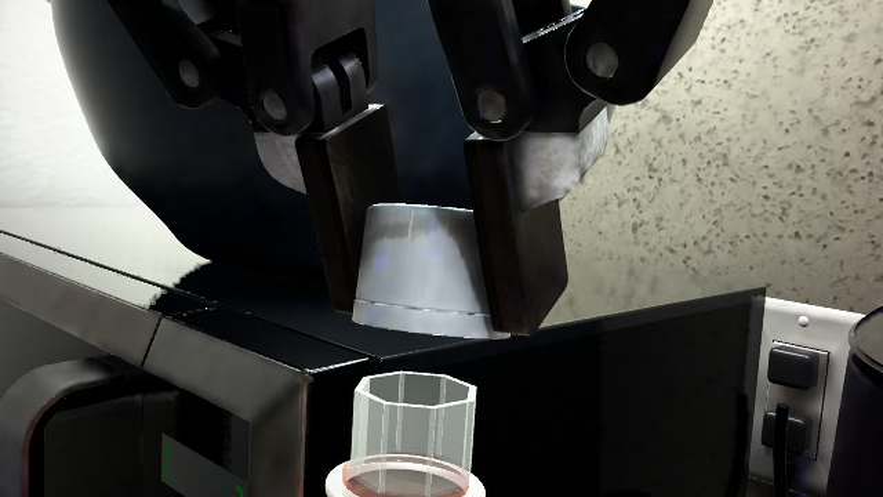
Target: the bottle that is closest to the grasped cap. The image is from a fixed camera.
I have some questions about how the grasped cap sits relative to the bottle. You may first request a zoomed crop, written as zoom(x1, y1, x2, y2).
zoom(290, 187, 600, 497)
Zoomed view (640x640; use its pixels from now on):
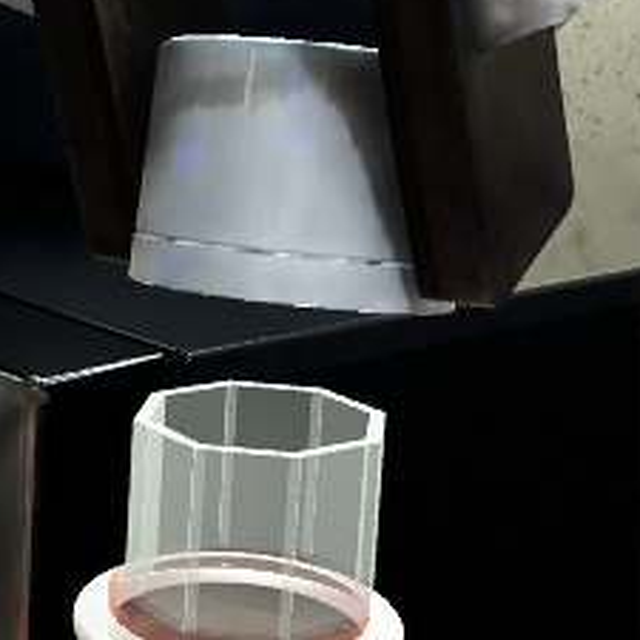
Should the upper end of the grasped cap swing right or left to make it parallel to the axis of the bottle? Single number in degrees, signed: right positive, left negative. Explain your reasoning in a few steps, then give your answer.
Leading end at (290, 294)
20 mm back along its center line: (312, 84)
If it were straight, that would be at (303, 84)
The difference has a component of 8.8 px right
At about 10.63 px/mm, that's 8.8 / 10.63 = 0.8 mm
Its upper end leans asin(0.8 / 20) = 2° that way, so its leading end points left
So: -2
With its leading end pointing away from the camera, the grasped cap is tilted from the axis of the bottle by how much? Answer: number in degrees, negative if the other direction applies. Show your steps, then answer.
If it were straight, the grasped cap would be seen about 77° from end-on
It's seen about 86° from end-on
Its upper end leans 86 - 77 = 9° away from the camera, so its leading end points toward the camera
So: -9
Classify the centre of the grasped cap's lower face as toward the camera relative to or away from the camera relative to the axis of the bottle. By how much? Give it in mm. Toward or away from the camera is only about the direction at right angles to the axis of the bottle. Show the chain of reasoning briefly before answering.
Leading end at (290, 294), bottle at (262, 416)
Gap along the axis ≈ 12.7 mm
Pushed straight on, it lands at (282, 425)
Its miss has a component of 7.1 px toward the camera
Scale that way ≈ 3.04 px/mm
Offset = 7.1 / 3.04 = 2.3 mm
So: toward, 2.3 mm
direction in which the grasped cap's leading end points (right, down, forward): [-0.10, 0.99, -0.03]
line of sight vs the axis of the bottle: 73 deg
